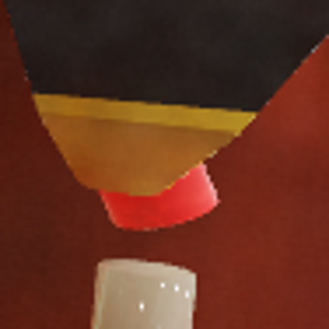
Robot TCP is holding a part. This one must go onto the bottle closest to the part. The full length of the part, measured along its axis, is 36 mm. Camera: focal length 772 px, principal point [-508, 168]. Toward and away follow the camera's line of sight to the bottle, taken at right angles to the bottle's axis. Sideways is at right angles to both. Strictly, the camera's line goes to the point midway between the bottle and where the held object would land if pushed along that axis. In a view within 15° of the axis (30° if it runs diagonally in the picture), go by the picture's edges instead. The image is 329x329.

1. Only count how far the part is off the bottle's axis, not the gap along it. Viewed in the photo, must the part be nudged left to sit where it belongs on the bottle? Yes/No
Yes
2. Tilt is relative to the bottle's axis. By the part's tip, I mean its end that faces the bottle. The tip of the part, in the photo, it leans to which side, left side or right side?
right
